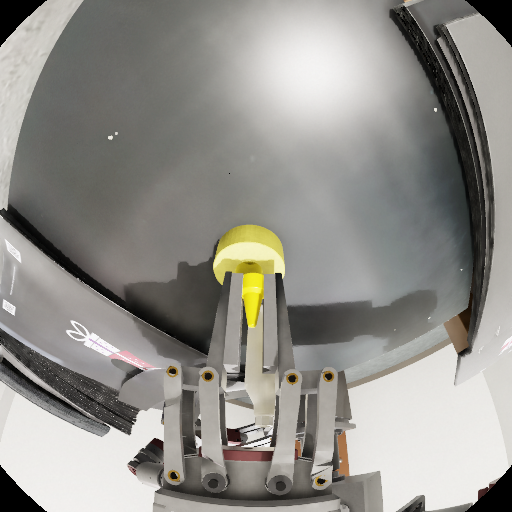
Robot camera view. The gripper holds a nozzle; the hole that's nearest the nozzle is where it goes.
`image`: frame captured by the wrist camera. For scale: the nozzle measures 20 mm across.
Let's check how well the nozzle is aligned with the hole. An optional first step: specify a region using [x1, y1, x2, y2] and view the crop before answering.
[180, 220, 320, 360]
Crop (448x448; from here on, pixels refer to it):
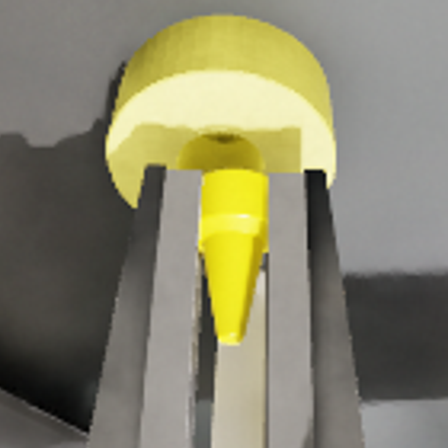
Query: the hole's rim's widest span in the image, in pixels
88 px
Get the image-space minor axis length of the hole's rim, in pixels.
64 px
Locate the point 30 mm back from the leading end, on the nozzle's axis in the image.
(231, 322)
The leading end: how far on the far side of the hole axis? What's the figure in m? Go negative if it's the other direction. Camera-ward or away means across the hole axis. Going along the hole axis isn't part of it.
-0.0081
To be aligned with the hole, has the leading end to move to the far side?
yes
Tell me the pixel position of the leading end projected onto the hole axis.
(216, 216)
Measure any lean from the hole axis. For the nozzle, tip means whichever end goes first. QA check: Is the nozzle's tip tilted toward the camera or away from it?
The tip is tilted 14.1° toward the camera.
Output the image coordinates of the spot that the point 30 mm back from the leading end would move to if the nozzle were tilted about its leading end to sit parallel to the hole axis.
(229, 304)
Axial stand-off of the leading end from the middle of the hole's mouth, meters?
0.0166 m
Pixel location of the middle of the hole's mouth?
(220, 165)
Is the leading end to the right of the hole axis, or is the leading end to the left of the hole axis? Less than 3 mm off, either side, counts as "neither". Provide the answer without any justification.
right
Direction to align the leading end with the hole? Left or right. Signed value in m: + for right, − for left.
-0.0037
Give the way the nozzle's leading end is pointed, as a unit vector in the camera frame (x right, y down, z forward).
[0.02, -0.80, 0.60]
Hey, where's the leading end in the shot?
(234, 191)
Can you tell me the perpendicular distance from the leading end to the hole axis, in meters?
0.0089 m
